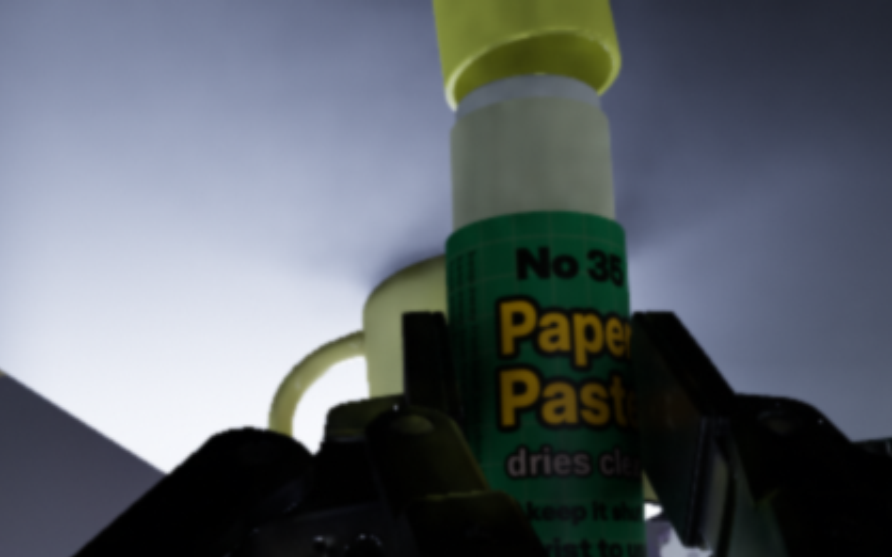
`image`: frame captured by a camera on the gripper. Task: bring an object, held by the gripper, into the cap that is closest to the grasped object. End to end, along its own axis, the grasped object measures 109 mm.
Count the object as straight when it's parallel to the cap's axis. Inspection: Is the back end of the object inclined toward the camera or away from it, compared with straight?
The back end is inclined 3° away from the camera.
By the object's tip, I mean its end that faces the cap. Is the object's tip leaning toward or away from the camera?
It's leaning toward the camera.
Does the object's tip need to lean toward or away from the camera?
It needs to lean away from the camera.
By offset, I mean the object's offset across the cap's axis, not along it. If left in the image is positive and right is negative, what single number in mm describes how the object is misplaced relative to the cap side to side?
+1.7 mm
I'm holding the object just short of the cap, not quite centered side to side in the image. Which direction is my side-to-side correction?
Rightward.
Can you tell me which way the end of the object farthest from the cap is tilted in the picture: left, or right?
Left
